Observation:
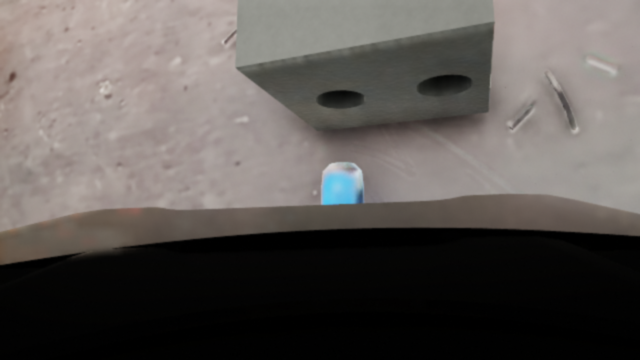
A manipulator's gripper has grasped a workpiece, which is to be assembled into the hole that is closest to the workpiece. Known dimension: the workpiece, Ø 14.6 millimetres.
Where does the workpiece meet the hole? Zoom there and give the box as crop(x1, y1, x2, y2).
crop(240, 70, 430, 260)
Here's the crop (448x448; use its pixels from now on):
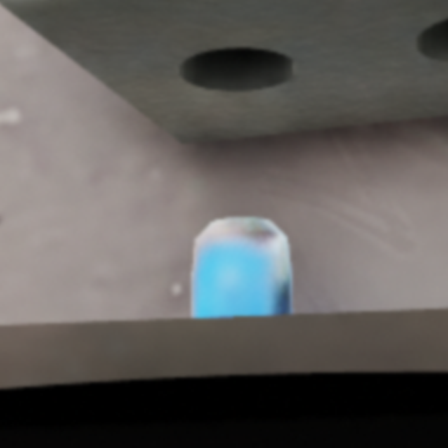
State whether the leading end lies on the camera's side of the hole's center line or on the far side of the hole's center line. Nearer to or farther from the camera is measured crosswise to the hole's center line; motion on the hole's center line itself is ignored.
camera's side
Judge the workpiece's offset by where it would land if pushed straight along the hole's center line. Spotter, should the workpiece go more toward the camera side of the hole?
No
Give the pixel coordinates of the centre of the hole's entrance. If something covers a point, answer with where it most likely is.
[237, 70]
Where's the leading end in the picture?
[241, 219]
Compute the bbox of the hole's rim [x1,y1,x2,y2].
[177, 47, 297, 91]
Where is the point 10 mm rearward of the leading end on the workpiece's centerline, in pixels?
[242, 287]
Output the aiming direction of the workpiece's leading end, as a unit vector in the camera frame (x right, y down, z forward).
[0.00, -0.99, 0.16]
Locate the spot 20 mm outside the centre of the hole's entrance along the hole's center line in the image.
[238, 197]
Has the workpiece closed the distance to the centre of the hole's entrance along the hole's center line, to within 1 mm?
no
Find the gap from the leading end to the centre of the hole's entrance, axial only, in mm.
23.9 mm
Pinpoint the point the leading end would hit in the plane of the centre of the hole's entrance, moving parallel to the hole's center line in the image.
[239, 65]
